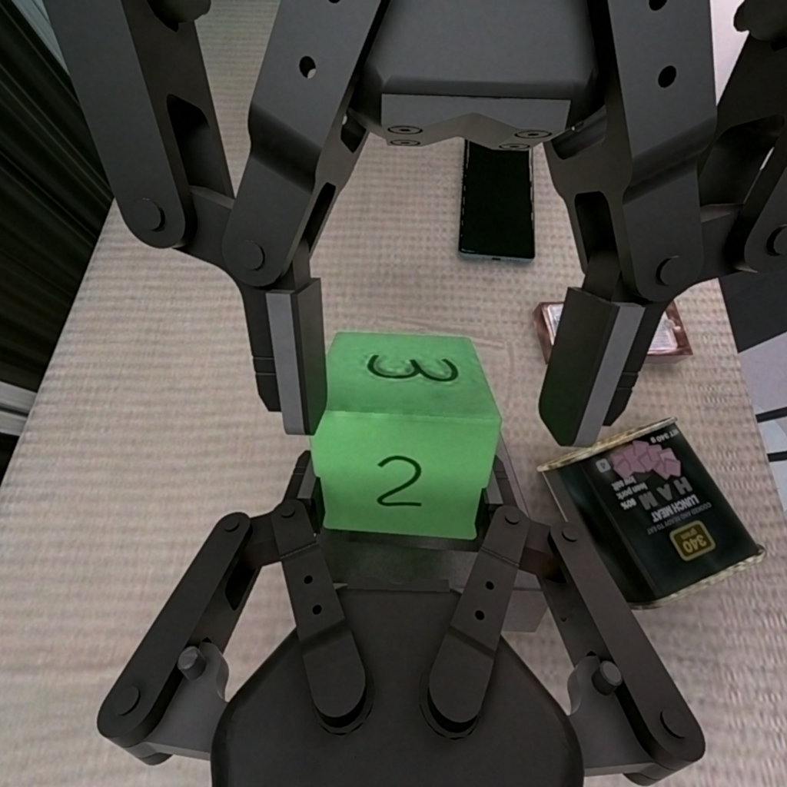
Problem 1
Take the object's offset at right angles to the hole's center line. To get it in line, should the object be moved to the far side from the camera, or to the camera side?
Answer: To the far side from the camera, 6.9 mm.
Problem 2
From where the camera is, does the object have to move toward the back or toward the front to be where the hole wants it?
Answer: back
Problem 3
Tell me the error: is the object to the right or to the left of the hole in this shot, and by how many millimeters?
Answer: To the left, 8.2 millimeters
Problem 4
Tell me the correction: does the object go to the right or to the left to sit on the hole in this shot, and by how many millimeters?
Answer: To the right, 8.2 millimeters
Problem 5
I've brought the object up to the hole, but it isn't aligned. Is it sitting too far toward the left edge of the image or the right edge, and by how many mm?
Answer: The left edge, 8.2 mm
